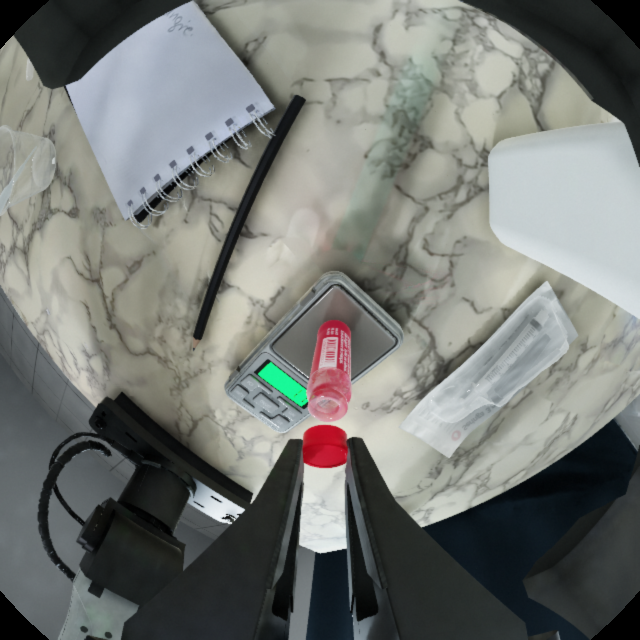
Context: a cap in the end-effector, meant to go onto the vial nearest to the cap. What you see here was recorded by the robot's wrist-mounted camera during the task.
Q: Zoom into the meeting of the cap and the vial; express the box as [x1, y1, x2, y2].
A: [270, 390, 370, 490]
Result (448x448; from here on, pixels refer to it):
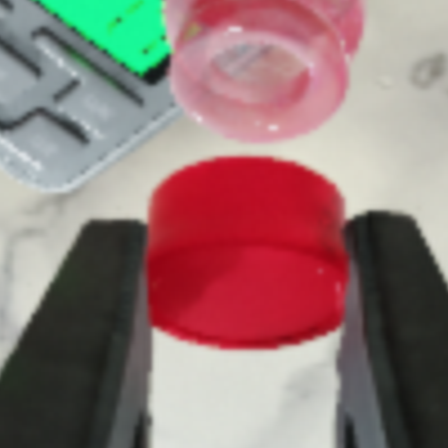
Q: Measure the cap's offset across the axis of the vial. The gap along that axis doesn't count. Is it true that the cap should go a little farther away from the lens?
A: No
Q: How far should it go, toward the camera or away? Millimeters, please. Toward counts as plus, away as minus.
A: +3.2 mm
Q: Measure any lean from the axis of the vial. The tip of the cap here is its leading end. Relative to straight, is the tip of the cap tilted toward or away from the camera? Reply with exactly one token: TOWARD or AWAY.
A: TOWARD
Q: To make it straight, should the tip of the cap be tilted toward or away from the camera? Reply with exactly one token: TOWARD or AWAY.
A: AWAY
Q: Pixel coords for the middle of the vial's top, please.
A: [257, 86]
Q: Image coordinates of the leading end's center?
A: [247, 208]
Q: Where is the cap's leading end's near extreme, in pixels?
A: [253, 152]
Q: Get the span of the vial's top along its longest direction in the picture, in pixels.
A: 180 px
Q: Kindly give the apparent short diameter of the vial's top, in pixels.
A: 128 px
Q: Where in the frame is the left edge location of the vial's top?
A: [167, 77]
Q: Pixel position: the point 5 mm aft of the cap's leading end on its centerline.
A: [246, 259]
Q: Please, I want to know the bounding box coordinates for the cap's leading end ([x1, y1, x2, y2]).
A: [148, 153, 345, 256]
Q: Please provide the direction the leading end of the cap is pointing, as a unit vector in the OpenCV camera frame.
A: [0.02, -0.56, 0.83]
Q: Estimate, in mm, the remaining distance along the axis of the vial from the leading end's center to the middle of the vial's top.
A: 11.4 mm
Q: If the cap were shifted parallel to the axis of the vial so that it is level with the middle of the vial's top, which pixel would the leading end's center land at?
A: [256, 112]
